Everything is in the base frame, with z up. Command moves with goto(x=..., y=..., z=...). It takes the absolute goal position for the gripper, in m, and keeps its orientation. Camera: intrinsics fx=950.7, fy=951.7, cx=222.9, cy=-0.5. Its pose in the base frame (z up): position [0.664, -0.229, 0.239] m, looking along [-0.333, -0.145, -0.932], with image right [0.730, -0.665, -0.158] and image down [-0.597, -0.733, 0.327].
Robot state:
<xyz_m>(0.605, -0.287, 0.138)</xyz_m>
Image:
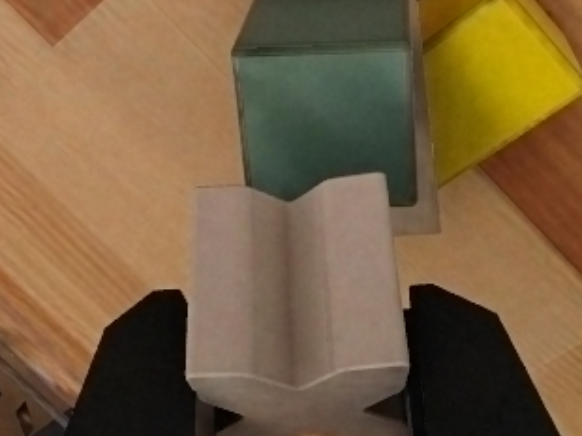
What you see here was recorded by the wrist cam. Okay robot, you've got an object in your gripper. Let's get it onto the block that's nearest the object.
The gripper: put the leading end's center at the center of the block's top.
goto(x=0.607, y=-0.288, z=0.109)
